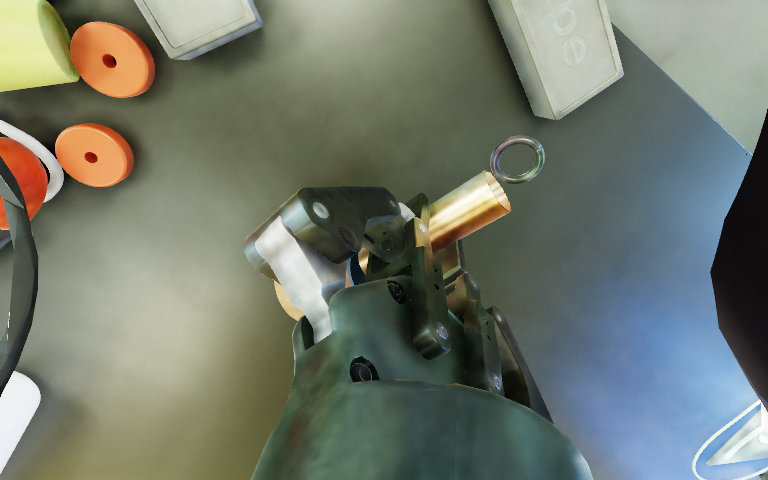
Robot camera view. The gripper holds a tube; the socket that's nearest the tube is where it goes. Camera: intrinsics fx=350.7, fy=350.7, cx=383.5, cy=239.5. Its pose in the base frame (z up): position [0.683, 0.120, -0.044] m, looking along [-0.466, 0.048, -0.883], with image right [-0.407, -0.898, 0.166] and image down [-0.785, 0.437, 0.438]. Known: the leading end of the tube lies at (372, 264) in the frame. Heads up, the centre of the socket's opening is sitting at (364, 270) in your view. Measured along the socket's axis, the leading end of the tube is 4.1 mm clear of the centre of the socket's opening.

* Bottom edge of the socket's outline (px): (367, 294)
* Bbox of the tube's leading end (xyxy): [358, 246, 385, 282]
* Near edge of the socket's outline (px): (350, 272)
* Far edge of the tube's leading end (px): (383, 262)
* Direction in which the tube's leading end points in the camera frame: [-0.73, 0.45, 0.52]
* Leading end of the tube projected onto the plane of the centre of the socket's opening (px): (366, 265)
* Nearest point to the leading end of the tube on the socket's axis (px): (370, 269)
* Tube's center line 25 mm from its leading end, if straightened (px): (410, 258)
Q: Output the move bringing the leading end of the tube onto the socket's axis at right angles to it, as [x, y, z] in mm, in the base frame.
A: [-0.2, 2.1, 3.7]
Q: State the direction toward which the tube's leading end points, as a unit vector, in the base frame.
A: [-0.30, 0.88, -0.38]
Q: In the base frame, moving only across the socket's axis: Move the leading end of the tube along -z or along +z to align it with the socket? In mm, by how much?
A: 4 mm +z
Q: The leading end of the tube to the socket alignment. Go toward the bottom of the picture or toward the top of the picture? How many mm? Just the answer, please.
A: 3 mm down
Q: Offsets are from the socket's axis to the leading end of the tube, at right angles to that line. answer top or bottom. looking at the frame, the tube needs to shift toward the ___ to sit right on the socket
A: bottom
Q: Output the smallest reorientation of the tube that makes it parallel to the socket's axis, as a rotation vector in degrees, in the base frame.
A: [-6, -9, -15]
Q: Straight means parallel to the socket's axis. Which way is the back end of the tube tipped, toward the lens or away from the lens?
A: Toward the lens
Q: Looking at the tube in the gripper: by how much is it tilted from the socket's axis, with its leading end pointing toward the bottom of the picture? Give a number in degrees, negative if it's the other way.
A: 18
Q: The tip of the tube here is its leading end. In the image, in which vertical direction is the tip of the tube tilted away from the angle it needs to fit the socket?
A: Down
